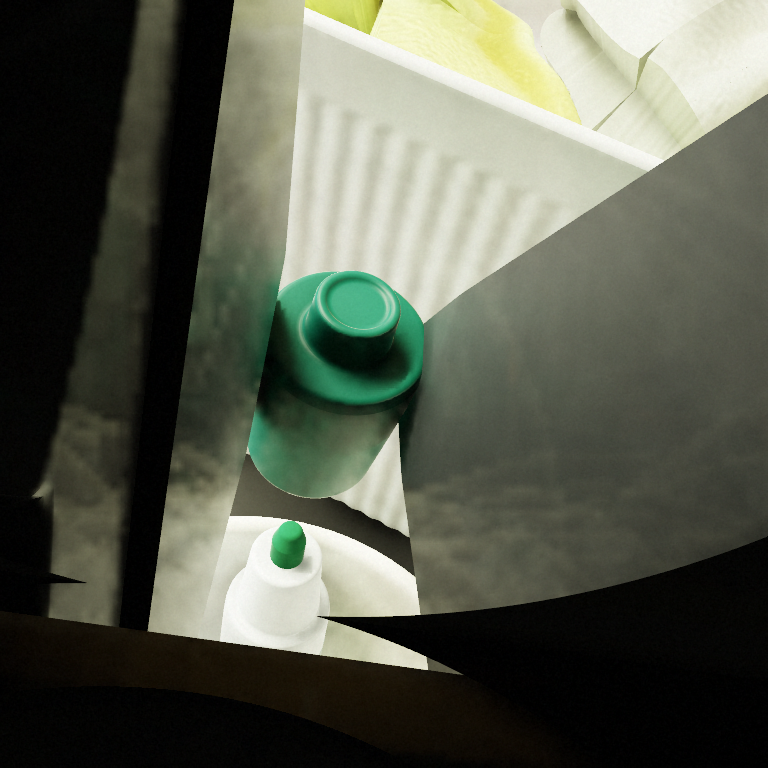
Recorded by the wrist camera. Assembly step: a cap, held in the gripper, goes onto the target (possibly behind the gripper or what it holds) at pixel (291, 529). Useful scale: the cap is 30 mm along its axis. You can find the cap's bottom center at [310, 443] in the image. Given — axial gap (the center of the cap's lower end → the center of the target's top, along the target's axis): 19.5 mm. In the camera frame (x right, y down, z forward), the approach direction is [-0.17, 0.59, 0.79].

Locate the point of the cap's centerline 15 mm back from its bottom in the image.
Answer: [331, 378]

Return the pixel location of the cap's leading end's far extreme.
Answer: [321, 392]

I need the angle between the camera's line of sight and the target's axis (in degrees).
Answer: 28°

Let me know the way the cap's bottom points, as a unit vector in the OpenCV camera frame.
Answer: [-0.22, 0.57, 0.79]

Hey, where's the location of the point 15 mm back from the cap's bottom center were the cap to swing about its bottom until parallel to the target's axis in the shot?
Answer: [324, 376]

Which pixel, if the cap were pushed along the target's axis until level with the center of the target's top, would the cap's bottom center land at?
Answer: [296, 513]

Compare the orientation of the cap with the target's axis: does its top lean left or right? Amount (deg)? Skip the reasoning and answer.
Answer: right, 3°

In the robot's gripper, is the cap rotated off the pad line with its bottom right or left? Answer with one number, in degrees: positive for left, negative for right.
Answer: 0

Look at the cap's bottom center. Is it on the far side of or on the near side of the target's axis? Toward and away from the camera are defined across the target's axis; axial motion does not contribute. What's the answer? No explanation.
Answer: far side

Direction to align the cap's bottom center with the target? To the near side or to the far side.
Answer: near side
